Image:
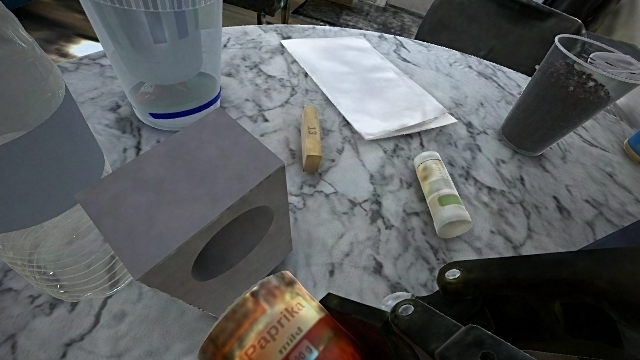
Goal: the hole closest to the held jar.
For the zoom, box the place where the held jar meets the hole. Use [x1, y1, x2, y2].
[0, 0, 360, 360]
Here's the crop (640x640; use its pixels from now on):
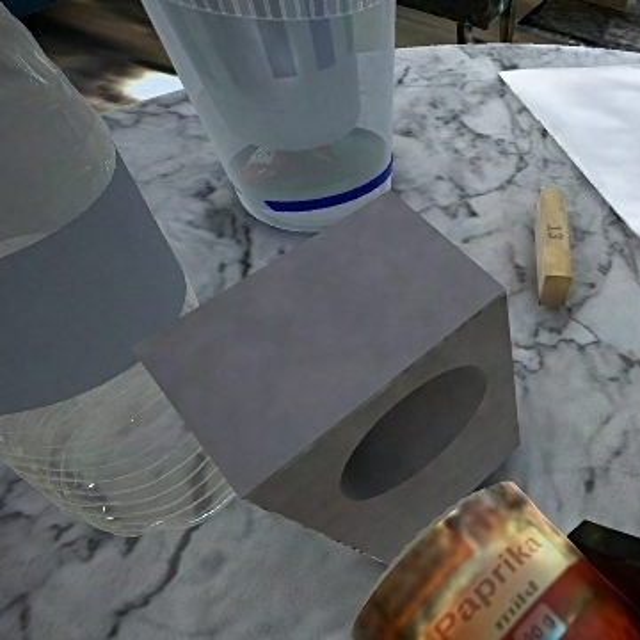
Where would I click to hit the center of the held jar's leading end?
[434, 549]
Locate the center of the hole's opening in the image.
[421, 432]
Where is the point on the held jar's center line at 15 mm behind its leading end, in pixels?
[478, 600]
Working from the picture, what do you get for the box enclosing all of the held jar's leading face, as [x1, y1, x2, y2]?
[356, 482, 497, 621]
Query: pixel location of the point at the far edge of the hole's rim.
[437, 456]
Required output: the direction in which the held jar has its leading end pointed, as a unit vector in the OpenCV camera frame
[-0.73, -0.57, 0.37]
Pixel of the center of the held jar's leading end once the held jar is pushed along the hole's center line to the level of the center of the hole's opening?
[366, 469]
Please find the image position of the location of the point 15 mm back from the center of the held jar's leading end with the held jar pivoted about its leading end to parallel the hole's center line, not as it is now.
[478, 601]
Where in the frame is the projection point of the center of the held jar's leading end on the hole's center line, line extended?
[487, 503]
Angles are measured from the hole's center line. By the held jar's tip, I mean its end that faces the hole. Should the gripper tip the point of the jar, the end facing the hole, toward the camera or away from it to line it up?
Toward the camera
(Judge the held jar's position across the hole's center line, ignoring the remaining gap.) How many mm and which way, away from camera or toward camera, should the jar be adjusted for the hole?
5.7 mm away from the camera.
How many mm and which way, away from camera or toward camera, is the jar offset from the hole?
5.7 mm toward the camera.
